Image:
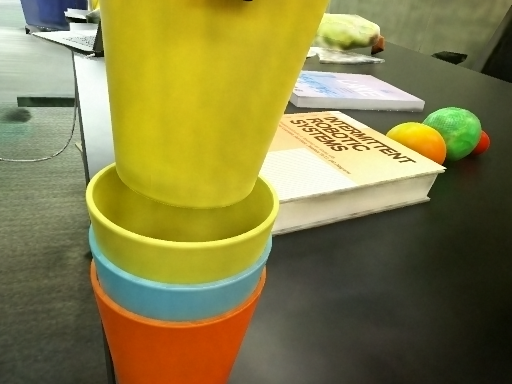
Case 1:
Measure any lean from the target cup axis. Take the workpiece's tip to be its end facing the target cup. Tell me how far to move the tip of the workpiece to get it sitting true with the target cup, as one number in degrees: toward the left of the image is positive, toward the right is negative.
-4°
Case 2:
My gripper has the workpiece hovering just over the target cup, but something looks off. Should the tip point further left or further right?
Further right.
